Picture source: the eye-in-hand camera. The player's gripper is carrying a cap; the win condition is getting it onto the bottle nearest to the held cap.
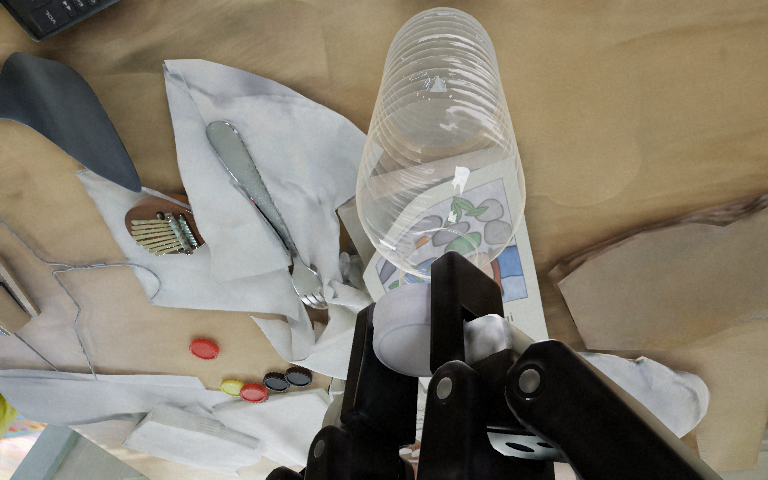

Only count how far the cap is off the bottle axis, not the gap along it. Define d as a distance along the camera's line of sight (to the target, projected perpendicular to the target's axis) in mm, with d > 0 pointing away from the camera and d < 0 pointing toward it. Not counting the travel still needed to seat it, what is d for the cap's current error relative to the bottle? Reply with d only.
2.7
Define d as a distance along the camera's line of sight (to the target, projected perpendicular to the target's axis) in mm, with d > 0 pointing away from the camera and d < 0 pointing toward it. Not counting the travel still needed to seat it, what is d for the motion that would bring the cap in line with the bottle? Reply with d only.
-2.7
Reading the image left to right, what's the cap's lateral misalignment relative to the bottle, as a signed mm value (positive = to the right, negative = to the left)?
-4.3 mm
